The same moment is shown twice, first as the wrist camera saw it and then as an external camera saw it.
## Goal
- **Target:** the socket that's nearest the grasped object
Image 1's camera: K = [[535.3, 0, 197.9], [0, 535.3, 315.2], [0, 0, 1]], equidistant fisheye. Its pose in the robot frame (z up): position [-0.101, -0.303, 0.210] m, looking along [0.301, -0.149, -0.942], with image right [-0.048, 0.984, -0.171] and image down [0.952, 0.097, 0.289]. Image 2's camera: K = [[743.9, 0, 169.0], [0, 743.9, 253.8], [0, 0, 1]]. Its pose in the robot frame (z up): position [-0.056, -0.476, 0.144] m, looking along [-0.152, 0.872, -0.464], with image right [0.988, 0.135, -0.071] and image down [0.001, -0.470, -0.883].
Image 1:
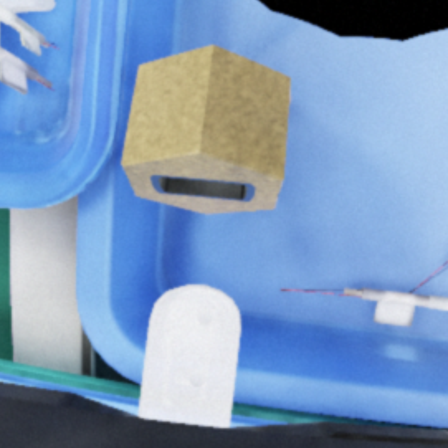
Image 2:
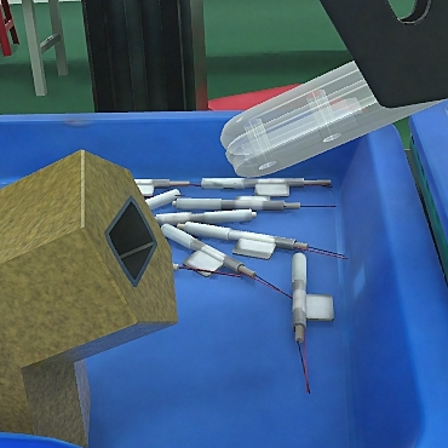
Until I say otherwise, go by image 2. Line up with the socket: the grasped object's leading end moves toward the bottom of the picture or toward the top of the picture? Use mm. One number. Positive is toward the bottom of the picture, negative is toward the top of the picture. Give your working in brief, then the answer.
Leading end at [228, 157], socket at [133, 239]
Gap along the axis ≈ 28.0 mm
Pushed straight in, it lands at [119, 206]
Its miss has a component of 35.1 px toward the top of the picture
Scale that way ≈ 4.34 px/mm
Offset = 35.1 / 4.34 = 8.1 mm
So: 8.1

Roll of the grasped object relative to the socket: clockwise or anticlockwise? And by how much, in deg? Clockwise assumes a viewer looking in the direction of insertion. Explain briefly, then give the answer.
Across its leading end, its midline runs from [221, 136] to [236, 178]
Matched to the socket, that would run from [218, 137] to [238, 177]
So it's rolled about 27° clockwise
So: clockwise, 27 deg

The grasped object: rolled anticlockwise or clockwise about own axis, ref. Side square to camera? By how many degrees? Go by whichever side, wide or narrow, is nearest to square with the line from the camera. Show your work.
Across its leading end, its midline runs from [221, 136] to [236, 178]
Square to the camera, that would run from [219, 136] to [237, 178]
So it's rolled about 15° clockwise
So: clockwise, 15 deg

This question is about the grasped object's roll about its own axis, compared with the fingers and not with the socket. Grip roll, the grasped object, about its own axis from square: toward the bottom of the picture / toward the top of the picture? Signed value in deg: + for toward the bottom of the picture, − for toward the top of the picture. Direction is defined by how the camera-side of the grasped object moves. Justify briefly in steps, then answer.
Across its leading end, its midline runs from [221, 136] to [236, 178]
Square in the fingers, that would run from [219, 136] to [238, 178]
So it's rolled about 23° toward the top of the picture
So: -23
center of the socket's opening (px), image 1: [203, 188]
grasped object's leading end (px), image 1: [199, 286]
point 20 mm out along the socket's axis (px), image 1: [194, 260]
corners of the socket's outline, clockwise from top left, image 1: [157, 176], [247, 184], [245, 200], [162, 192]
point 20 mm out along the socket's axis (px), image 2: [210, 205]
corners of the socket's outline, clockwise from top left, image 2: [132, 199], [155, 242], [134, 282], [107, 235]
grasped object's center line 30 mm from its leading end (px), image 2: [360, 99]
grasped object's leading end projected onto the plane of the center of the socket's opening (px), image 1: [211, 179]

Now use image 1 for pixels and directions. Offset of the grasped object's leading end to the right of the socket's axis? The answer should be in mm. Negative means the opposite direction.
2.0

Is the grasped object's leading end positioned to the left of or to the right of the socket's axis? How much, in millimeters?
right, 2.0 mm
